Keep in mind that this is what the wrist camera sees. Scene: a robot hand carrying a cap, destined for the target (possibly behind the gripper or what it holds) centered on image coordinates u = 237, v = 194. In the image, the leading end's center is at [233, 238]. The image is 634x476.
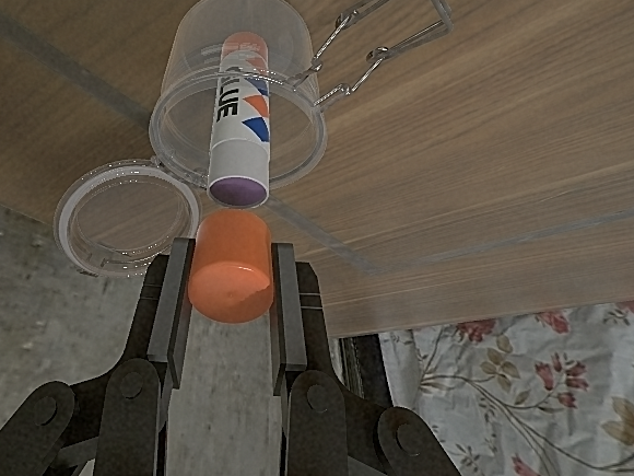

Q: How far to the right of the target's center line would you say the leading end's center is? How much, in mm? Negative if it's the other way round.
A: -0.6
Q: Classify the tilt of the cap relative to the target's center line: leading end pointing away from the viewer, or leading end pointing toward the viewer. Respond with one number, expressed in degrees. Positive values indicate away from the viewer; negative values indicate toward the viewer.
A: 22
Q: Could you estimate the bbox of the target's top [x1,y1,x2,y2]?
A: [206, 176, 268, 209]
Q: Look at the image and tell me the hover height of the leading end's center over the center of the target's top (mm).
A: 18.9
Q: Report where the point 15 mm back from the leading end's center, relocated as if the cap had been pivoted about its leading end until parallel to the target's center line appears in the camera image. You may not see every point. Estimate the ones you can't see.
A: [231, 280]
